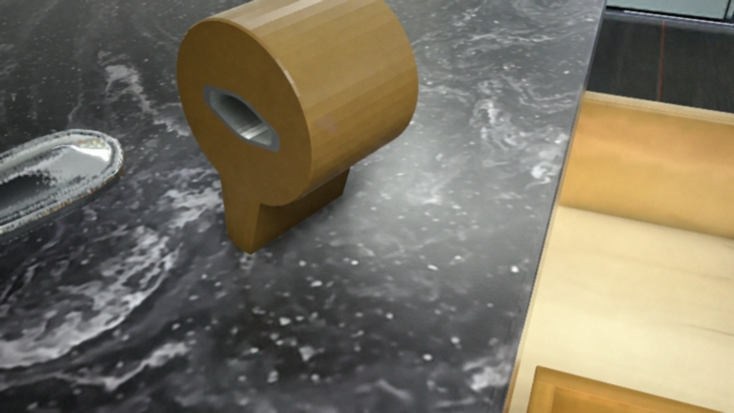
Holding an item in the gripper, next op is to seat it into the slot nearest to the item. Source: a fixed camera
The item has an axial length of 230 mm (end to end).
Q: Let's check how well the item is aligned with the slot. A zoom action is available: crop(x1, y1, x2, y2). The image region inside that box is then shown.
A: crop(0, 0, 390, 390)
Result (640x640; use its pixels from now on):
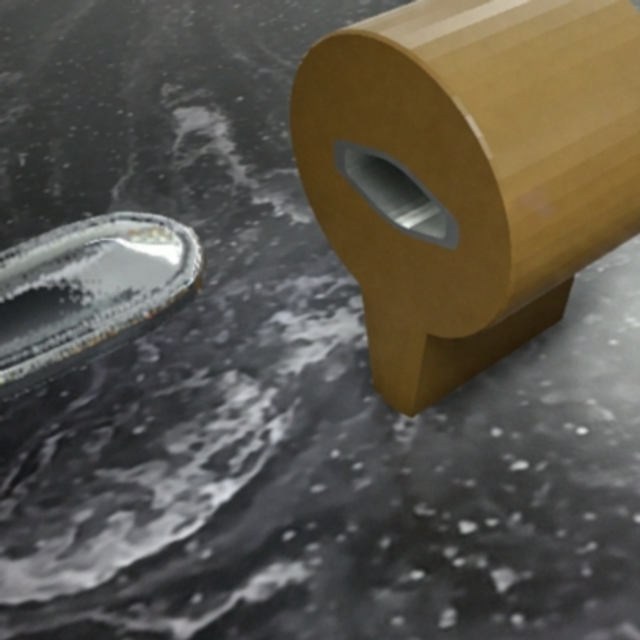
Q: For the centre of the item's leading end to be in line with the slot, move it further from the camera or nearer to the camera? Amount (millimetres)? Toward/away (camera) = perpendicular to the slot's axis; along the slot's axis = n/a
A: 1.0 mm nearer
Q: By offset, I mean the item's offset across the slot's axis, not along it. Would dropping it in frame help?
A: Yes
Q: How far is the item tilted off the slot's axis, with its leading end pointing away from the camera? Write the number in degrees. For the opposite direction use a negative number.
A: -2
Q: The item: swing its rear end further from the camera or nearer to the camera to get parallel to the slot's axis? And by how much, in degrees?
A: 2° nearer
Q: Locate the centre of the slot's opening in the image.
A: (394, 193)
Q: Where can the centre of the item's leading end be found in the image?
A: (194, 237)
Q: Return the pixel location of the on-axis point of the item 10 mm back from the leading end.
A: (122, 269)
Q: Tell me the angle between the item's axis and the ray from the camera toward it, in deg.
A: 67
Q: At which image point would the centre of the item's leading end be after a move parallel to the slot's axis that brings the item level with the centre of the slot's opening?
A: (370, 155)
